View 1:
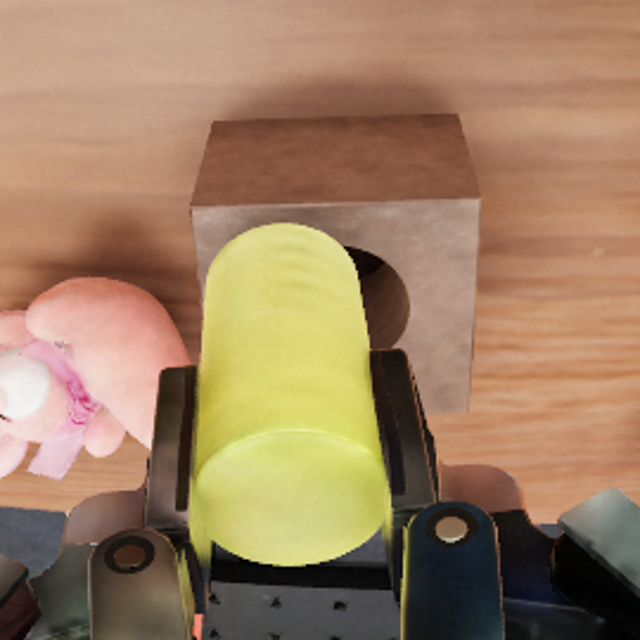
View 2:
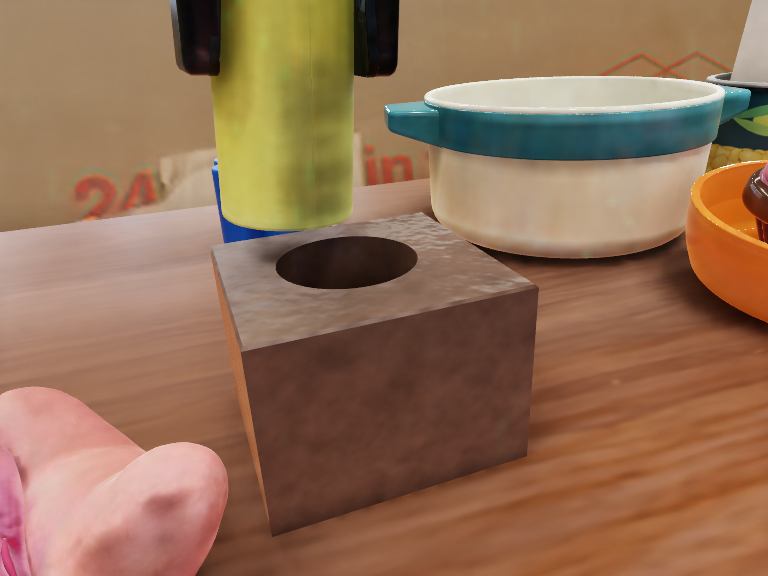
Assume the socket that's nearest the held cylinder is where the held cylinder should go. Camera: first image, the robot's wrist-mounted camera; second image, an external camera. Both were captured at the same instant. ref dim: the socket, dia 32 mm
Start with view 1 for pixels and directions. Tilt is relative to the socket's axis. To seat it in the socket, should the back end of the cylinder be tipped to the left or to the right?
left
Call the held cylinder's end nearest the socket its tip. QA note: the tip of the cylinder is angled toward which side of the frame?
Left
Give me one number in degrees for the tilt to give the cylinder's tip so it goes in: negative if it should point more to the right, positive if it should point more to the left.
-4°
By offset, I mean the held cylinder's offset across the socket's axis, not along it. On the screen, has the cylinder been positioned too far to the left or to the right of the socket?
It has been positioned too far to the left.
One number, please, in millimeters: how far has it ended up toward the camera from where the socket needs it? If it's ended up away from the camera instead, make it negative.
+11 mm
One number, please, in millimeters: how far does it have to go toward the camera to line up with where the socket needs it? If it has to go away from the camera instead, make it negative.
-11 mm
